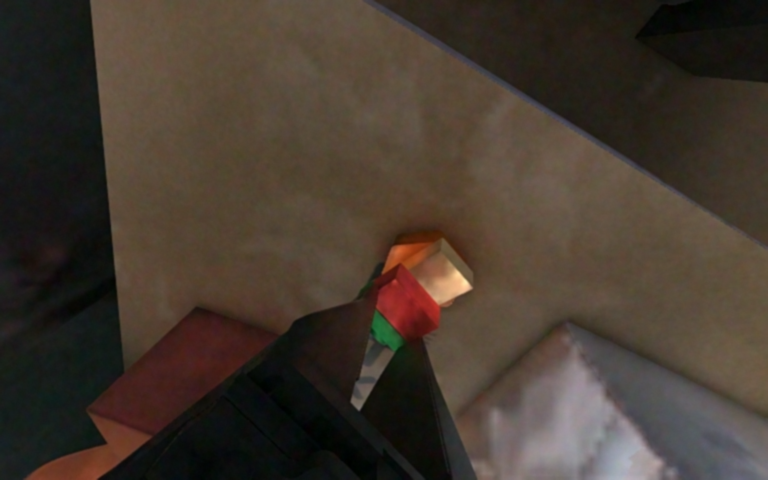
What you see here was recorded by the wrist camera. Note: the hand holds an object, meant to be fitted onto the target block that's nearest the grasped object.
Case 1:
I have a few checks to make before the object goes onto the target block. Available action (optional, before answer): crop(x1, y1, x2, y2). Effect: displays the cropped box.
crop(260, 80, 520, 340)
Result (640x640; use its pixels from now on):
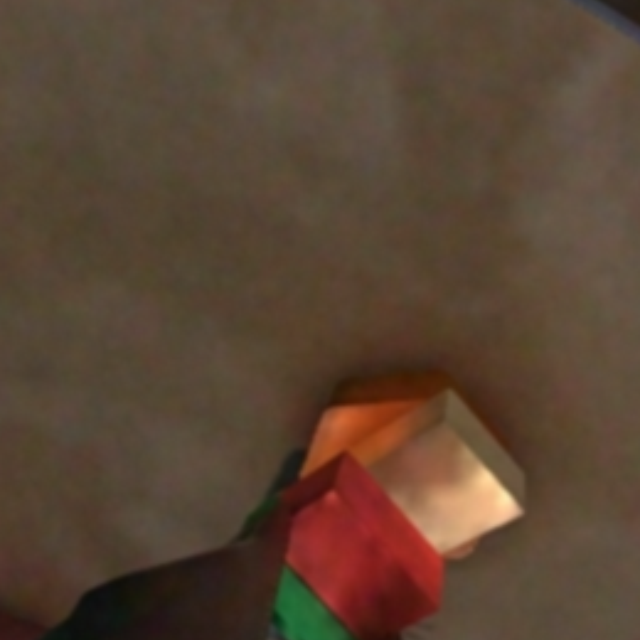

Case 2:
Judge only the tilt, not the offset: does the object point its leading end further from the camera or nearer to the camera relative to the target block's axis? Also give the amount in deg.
6° further

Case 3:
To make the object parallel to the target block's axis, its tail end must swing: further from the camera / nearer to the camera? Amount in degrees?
6° further

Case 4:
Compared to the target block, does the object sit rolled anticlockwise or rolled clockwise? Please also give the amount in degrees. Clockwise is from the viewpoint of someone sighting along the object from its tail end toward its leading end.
0°

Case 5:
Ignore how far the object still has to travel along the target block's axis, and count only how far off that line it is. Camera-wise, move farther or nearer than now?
Farther

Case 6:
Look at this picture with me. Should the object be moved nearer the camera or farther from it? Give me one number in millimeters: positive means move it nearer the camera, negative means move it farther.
-8 mm

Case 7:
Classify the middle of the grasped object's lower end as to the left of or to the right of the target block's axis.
Left

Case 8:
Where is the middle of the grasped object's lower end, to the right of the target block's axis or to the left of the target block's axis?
Left

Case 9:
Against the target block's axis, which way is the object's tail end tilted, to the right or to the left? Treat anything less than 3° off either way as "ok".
ok

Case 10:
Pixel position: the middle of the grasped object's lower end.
[344, 536]

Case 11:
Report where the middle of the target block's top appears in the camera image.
[382, 524]

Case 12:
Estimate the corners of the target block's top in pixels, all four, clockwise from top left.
[253, 532], [444, 419], [528, 514], [331, 609]

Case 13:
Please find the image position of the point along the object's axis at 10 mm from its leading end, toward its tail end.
[336, 565]

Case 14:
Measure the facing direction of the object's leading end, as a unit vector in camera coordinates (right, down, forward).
[0.21, -0.41, 0.89]

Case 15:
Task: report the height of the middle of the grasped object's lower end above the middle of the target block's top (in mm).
17

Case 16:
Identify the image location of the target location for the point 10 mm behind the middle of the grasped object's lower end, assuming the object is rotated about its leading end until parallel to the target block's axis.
[334, 569]

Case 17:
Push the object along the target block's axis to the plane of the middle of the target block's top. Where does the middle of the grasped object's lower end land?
[358, 488]
